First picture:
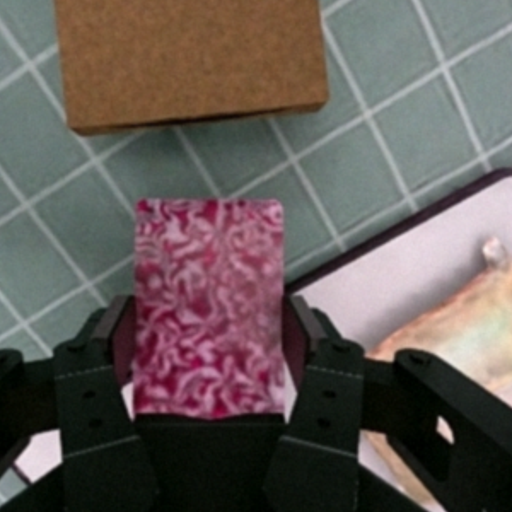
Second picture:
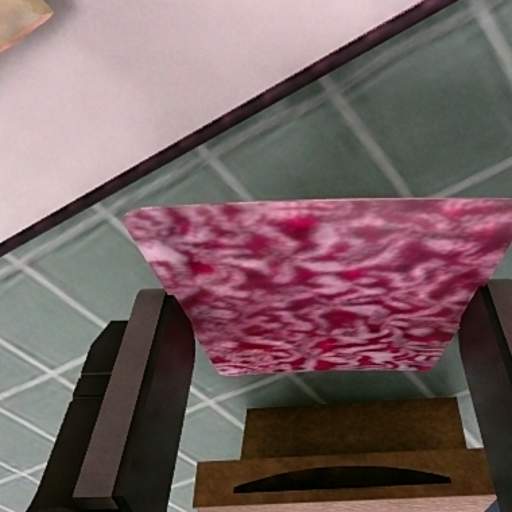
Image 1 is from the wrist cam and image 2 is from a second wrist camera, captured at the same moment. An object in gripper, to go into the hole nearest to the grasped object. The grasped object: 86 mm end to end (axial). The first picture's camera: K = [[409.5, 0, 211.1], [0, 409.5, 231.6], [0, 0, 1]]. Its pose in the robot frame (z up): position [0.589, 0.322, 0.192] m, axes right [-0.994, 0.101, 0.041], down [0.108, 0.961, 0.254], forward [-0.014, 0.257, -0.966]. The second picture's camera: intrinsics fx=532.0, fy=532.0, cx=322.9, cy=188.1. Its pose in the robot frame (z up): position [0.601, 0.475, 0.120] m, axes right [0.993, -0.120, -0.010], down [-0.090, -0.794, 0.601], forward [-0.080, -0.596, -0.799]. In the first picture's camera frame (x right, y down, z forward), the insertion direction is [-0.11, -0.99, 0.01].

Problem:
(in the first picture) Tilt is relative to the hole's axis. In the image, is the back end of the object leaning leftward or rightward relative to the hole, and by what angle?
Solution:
Leftward, 6°
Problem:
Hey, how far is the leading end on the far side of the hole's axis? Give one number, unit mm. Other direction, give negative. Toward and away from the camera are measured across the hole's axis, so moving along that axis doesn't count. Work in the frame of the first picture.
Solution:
21.4
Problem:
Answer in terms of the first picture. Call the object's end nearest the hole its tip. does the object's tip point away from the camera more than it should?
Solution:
yes
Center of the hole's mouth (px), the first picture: (200, 120)
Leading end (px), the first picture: (209, 199)
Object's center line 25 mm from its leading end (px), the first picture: (209, 264)
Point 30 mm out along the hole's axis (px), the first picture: (210, 208)
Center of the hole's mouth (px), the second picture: (340, 477)
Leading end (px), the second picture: (326, 371)
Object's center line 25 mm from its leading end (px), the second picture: (326, 342)
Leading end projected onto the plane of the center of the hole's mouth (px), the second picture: (335, 398)
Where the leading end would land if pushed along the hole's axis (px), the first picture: (202, 135)
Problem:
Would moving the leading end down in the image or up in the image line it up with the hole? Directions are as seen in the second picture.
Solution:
Down
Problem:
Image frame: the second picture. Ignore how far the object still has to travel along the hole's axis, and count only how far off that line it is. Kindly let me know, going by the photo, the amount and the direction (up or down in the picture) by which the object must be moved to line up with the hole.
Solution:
Down, 21.4 mm
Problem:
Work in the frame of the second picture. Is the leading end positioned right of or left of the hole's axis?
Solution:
Left
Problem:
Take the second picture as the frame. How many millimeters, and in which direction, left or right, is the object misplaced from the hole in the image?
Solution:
0.9 mm, left
